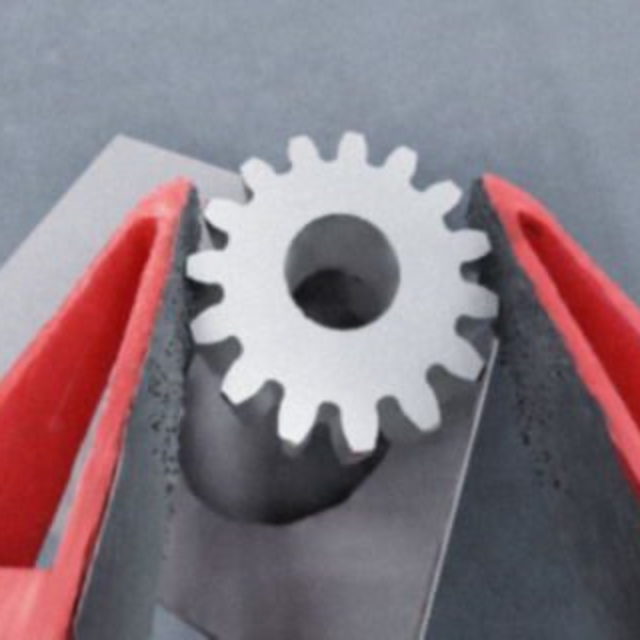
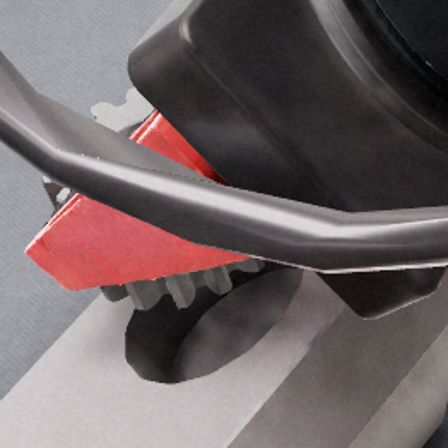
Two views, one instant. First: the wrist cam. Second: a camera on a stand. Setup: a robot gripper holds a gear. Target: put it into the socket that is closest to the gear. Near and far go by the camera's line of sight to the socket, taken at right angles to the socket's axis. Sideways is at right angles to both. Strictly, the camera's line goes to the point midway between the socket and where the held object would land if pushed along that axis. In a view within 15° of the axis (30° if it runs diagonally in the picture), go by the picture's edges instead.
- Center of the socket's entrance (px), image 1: (277, 370)
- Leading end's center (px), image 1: (332, 314)
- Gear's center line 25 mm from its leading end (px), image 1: (341, 270)
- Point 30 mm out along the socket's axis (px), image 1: (245, 281)
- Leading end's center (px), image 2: (190, 241)
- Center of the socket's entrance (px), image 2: (213, 298)
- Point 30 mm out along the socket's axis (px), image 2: (124, 196)
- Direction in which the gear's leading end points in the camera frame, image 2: [0.19, 0.72, 0.67]
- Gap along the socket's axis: 7.1 mm
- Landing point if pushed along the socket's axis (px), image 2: (209, 263)
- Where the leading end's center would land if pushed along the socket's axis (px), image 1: (335, 333)

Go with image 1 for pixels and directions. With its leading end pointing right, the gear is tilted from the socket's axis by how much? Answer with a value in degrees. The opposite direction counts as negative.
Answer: -4

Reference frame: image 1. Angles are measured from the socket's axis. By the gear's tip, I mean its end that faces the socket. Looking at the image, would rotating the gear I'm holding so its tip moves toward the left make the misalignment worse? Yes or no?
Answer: Yes

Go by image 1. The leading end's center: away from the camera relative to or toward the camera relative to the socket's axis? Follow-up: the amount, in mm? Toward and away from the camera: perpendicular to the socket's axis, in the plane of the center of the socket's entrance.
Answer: Away, 3.0 mm

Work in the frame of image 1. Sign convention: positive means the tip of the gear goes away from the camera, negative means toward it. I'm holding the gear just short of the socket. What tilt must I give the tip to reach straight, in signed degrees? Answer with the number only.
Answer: -15

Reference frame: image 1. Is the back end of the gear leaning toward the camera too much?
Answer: Yes
